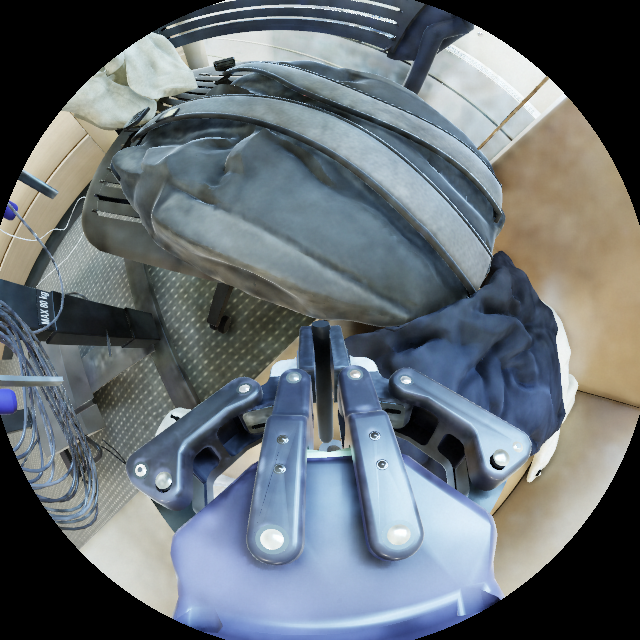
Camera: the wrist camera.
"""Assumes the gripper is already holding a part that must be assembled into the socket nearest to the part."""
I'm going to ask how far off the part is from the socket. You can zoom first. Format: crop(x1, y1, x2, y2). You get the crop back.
crop(280, 380, 380, 480)
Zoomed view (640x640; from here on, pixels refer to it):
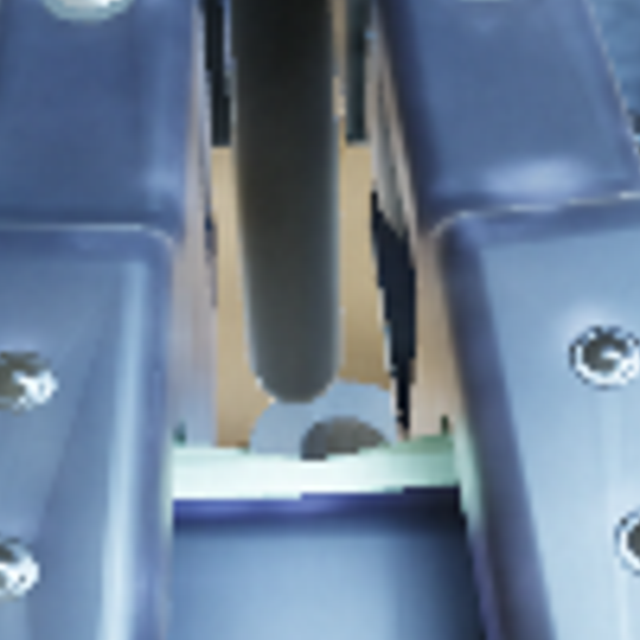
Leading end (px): (296, 375)
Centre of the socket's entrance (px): (346, 452)
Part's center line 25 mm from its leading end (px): (289, 236)
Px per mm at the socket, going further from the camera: 6.0
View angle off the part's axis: 37.2°
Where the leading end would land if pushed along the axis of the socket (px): (279, 463)

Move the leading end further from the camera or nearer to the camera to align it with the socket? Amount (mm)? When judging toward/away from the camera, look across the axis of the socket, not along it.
Further, 3.8 mm

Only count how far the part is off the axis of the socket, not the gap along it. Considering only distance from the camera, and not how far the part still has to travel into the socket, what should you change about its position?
Move it farther from the camera

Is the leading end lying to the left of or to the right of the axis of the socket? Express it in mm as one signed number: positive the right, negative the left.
-7.9

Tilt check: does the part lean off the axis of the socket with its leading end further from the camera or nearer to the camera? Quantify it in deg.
Further, 3.2°

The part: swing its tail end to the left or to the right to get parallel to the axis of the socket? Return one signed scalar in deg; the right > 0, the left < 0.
7.5

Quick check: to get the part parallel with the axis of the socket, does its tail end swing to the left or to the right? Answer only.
Right
